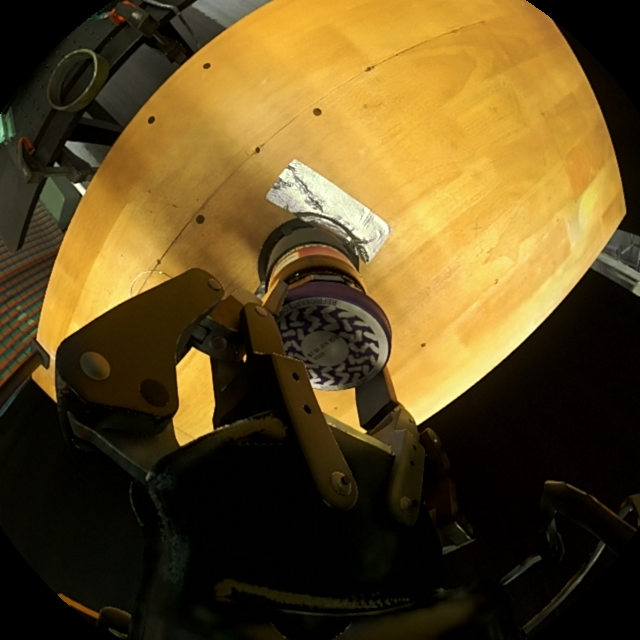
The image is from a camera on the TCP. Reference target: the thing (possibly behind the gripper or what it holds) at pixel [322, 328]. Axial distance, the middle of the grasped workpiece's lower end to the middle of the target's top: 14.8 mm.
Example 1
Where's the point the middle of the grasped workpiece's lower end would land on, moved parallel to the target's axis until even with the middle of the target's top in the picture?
(323, 324)
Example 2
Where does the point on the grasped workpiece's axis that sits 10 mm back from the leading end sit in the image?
(324, 351)
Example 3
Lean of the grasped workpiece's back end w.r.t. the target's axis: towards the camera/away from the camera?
Away
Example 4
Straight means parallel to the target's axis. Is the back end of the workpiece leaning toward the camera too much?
No
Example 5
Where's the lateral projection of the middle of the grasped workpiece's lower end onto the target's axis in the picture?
(325, 342)
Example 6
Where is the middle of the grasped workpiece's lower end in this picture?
(326, 338)
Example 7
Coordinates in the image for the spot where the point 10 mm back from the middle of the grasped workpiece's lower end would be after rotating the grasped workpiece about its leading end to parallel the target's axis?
(329, 348)
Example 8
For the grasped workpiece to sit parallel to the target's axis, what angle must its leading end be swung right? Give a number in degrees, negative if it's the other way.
-15
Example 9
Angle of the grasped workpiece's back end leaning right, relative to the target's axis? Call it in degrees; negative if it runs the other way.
-15
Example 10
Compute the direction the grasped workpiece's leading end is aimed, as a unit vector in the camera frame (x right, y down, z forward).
[0.14, -0.60, 0.79]
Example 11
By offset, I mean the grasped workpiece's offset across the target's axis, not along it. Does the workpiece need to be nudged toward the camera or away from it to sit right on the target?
Away from it
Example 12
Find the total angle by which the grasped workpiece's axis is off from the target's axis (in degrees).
17°
